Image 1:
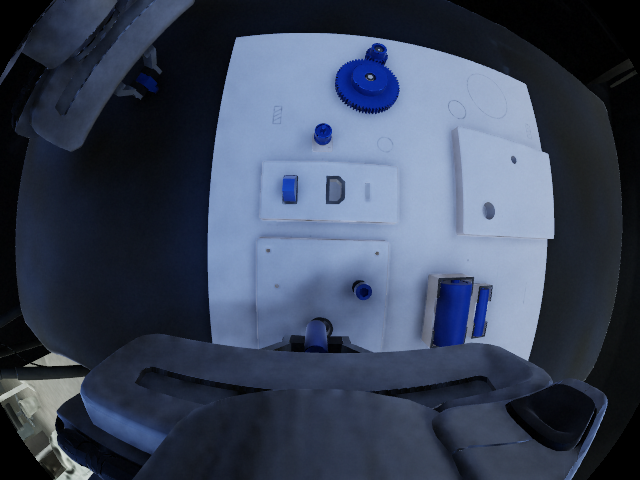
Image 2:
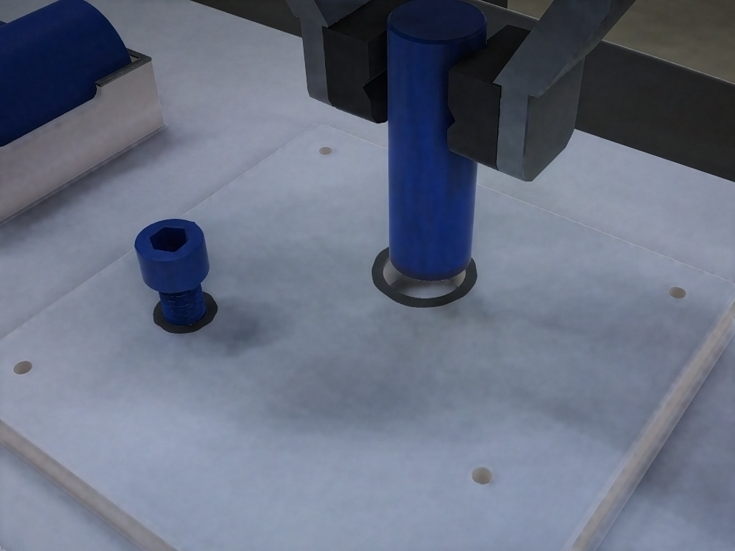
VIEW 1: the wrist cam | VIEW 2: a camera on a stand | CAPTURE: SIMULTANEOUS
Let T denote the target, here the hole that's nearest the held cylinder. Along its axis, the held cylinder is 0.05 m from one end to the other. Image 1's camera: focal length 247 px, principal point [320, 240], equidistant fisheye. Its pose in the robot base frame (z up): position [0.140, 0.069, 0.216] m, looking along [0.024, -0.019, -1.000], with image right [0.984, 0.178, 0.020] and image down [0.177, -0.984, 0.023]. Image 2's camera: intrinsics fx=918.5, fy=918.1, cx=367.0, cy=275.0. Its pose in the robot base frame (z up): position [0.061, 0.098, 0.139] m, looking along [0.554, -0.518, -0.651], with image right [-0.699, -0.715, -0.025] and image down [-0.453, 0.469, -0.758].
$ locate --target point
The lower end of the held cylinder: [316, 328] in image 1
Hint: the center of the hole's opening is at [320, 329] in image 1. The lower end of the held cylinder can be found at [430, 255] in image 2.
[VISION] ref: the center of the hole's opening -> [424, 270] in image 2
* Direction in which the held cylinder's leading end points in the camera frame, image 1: [-0.01, -0.01, 1.00]
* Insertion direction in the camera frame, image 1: [-0.02, -0.02, 1.00]
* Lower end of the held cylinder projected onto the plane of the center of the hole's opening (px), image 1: [316, 325]
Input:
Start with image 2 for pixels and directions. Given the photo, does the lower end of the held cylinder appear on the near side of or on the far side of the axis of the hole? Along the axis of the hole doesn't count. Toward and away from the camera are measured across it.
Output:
Near side
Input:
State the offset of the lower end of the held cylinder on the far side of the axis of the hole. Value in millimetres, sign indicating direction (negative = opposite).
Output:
-5
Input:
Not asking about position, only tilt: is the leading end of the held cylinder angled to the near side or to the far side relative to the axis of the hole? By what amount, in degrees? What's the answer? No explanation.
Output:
Far side, 1°
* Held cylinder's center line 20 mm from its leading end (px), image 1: [315, 338]
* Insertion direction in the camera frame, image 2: [0.03, 0.76, 0.65]
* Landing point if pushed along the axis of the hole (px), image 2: [429, 287]
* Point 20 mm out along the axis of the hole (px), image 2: [425, 191]
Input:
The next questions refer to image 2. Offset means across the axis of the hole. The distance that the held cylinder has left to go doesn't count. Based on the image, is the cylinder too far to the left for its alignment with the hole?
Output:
No
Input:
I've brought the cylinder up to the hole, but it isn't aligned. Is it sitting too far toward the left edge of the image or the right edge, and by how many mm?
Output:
The right edge, 1 mm
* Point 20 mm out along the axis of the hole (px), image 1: [320, 338]
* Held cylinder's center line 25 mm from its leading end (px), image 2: [433, 149]
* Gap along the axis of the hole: 8 mm
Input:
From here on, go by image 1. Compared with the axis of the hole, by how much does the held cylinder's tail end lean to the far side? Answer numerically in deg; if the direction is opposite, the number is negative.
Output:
-1
